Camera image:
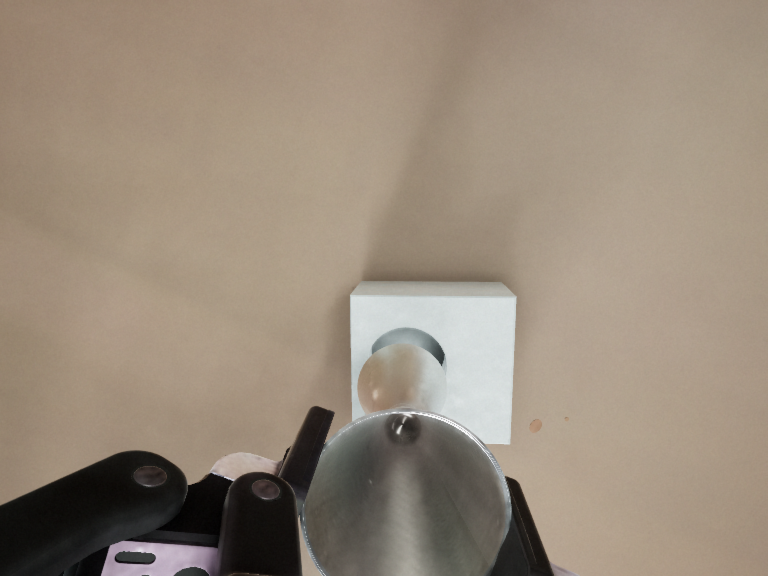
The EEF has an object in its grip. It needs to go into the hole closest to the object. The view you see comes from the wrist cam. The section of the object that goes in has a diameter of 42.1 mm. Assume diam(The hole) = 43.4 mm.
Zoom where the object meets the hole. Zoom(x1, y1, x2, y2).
zoom(230, 216, 590, 576)
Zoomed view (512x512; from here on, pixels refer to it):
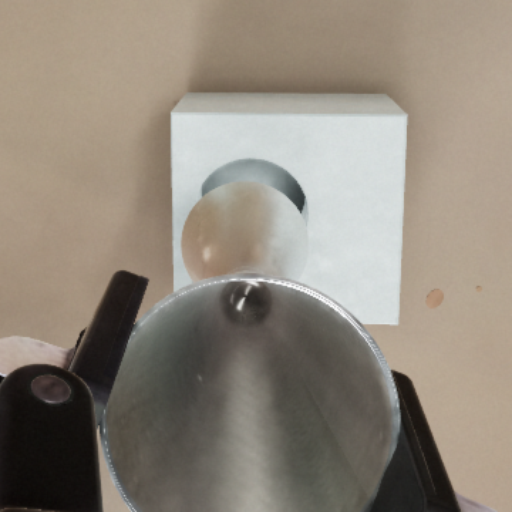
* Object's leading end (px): [244, 244]
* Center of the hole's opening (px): [251, 213]
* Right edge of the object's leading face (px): [308, 251]
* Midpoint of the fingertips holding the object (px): [245, 358]
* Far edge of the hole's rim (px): [245, 267]
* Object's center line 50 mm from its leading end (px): [245, 292]
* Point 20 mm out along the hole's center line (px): [249, 232]
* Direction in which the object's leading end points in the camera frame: [0.03, -0.03, 1.00]
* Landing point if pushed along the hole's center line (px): [248, 209]
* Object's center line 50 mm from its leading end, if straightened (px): [236, 317]

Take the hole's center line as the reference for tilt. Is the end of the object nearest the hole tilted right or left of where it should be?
left

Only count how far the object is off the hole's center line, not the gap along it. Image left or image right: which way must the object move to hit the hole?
Image right

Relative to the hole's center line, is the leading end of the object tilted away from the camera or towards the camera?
Away

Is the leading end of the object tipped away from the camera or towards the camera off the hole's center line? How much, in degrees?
Away, 8°

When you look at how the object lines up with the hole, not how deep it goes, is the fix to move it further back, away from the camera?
Yes

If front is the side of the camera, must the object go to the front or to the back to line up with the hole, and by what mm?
To the back, 1.5 mm.
